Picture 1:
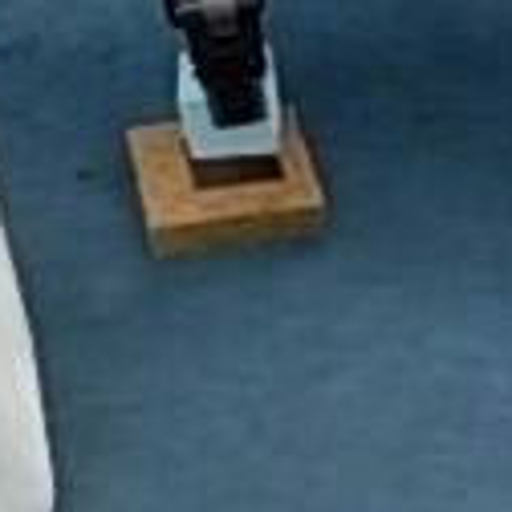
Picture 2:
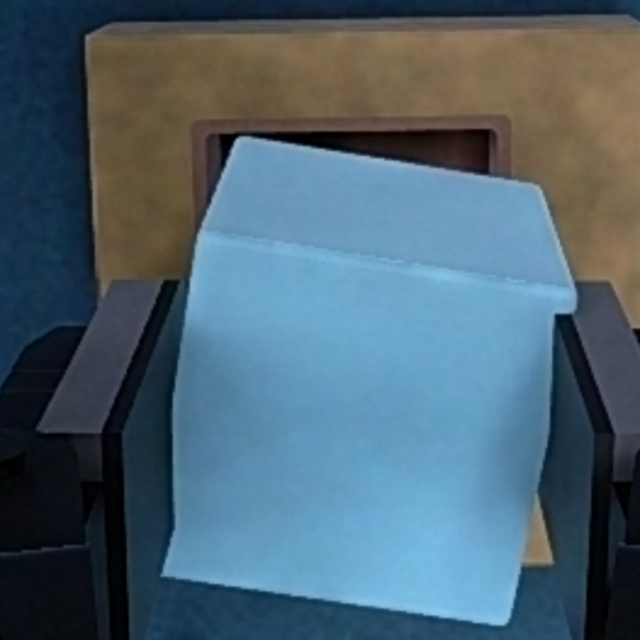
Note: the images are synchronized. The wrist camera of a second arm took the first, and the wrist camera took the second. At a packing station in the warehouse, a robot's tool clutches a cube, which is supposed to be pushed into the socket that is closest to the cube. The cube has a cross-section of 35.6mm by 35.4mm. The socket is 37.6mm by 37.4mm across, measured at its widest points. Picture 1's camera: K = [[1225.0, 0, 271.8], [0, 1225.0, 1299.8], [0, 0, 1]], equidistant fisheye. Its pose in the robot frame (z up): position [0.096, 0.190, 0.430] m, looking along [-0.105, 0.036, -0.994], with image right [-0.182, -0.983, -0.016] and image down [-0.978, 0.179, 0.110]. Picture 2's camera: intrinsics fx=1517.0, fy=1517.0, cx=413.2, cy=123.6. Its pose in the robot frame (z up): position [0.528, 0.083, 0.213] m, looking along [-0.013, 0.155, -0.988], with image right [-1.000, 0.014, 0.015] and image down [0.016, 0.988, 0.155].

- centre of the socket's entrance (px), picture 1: (233, 158)
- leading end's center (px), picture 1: (235, 130)
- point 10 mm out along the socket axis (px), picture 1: (232, 143)
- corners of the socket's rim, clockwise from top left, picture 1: (182, 139), (268, 128), (284, 178), (196, 190)
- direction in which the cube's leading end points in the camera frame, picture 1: [0.10, -0.12, 0.99]
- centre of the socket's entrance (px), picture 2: (354, 272)
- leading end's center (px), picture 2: (364, 301)
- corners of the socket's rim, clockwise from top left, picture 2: (204, 133), (497, 128), (498, 406), (214, 412)
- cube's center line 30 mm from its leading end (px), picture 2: (360, 408)
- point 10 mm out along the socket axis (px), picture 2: (352, 292)
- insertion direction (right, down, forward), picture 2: [-0.02, -0.16, 0.99]
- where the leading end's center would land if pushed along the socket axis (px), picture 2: (367, 260)
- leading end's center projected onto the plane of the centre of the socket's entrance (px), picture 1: (237, 160)

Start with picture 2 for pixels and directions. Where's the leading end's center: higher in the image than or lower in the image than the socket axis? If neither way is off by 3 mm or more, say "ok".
ok

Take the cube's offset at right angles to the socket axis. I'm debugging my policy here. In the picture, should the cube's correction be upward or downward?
Downward

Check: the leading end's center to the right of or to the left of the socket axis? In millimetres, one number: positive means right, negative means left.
1.7

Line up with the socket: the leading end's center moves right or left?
left

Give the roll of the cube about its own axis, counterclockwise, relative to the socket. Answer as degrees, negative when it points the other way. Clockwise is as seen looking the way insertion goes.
-11

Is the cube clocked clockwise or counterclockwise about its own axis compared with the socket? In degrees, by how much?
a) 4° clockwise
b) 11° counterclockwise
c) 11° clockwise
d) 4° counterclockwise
c

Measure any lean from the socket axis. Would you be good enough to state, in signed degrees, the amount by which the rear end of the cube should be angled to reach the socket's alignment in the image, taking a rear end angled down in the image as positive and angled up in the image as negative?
-5°

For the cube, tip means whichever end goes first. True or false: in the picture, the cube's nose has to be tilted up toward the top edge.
False
